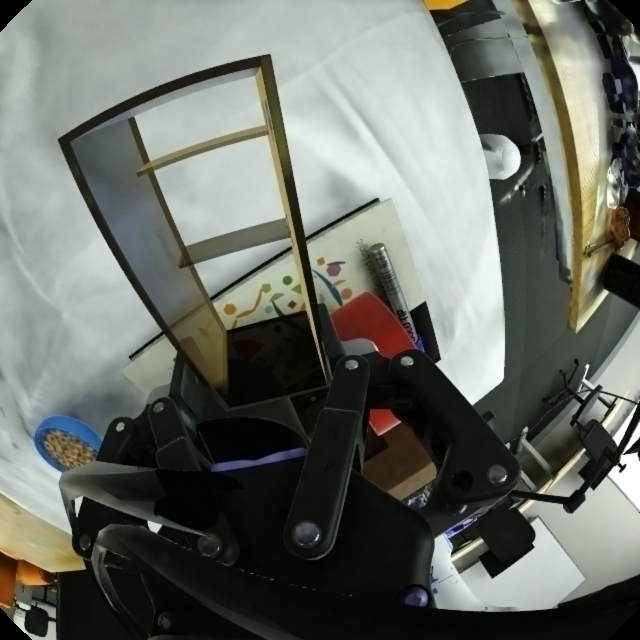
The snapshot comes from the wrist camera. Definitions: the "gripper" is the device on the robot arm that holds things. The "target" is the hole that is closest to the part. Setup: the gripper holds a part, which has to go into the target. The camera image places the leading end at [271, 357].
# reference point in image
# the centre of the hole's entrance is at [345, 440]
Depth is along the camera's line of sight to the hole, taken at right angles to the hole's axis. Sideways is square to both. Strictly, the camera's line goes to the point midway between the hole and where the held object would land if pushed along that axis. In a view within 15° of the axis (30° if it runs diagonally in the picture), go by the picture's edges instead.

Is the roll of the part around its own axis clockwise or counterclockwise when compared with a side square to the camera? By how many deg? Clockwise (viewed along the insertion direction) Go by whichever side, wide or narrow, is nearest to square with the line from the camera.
12° clockwise

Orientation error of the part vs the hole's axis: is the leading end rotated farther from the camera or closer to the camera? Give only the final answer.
farther

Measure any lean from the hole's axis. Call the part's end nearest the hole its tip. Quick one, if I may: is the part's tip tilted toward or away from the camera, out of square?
Away

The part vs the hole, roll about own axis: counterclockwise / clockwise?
clockwise

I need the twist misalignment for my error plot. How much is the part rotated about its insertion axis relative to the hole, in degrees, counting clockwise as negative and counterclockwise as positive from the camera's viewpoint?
-11°

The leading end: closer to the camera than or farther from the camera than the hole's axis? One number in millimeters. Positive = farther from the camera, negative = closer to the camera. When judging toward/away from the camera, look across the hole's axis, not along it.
-12.7

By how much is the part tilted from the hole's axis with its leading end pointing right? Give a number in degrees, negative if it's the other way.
-10

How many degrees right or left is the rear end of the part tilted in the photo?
10° right.
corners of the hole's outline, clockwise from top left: [306, 434], [360, 402], [389, 446], [327, 483]
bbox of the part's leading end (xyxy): [223, 311, 333, 411]
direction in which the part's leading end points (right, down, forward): [0.13, 0.68, 0.72]
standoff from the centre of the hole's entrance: 131.6 mm
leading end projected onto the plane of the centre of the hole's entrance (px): [350, 451]
